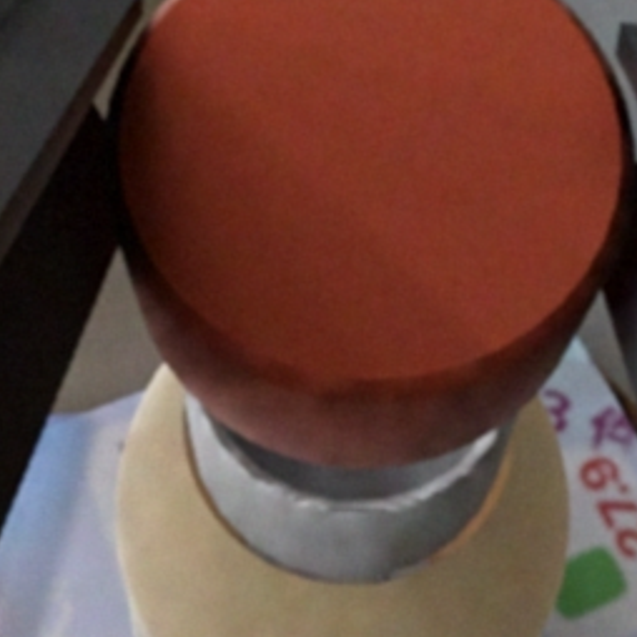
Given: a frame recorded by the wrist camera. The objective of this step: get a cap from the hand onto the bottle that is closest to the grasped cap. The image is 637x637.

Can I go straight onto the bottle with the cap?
No. Swing the cap's back end 7.6° away from the camera, pivoting on its bottom. Shift the cap 2.1 mm away from the camera. Then guide it straight on.

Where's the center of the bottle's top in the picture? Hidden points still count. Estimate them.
[353, 346]

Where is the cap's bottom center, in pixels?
[360, 231]

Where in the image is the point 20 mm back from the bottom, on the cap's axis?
[369, 129]

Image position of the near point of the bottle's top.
[339, 523]

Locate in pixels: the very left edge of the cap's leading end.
[132, 210]

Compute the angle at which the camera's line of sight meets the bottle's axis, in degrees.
24.8°

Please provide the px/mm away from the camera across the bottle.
9.0

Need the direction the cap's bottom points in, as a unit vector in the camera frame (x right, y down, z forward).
[-0.01, 0.52, 0.85]

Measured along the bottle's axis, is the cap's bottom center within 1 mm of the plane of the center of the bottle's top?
no

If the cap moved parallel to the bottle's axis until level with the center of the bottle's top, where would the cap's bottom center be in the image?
[349, 365]
